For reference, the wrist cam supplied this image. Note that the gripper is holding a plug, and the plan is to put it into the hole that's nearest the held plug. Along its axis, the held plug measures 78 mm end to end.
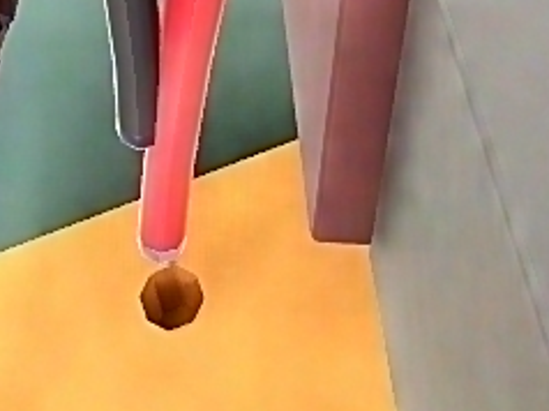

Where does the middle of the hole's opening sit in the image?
[171, 297]
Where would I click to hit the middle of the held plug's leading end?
[161, 255]
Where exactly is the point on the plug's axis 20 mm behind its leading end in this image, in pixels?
[166, 106]
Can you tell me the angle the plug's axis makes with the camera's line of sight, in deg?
43.6
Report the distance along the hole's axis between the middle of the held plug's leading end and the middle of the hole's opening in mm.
10 mm
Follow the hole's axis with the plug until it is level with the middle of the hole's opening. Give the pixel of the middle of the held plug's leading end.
[174, 298]
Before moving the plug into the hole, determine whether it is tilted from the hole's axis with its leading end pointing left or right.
Left
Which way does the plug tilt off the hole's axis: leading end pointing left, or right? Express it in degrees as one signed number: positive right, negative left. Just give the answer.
-14.5
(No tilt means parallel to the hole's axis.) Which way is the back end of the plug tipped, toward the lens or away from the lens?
Away from the lens
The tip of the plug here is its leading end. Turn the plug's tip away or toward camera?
away
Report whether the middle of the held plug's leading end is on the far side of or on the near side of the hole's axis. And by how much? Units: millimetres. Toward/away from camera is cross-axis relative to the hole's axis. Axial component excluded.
0 mm
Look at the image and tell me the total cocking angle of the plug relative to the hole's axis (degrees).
20.0
